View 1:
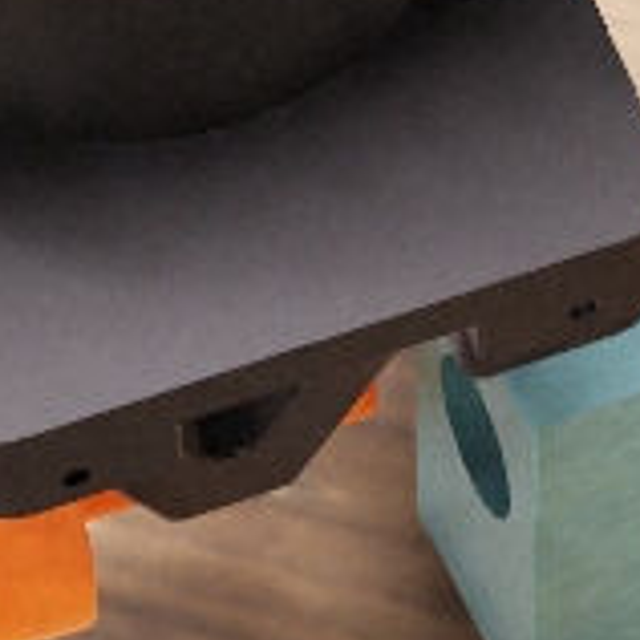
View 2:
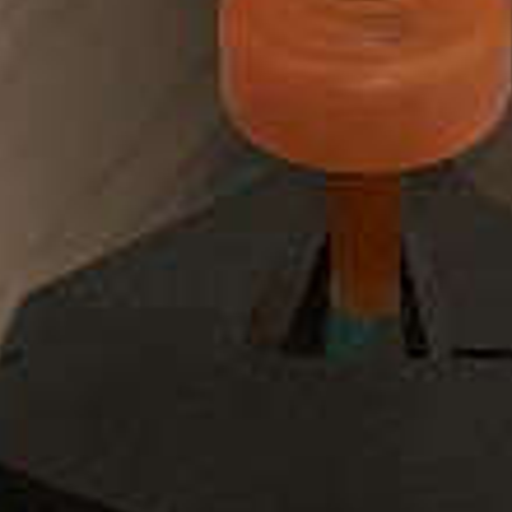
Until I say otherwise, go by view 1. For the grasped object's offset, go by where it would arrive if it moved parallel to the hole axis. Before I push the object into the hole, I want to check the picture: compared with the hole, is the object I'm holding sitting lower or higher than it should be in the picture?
higher
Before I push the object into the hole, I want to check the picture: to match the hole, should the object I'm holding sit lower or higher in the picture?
lower
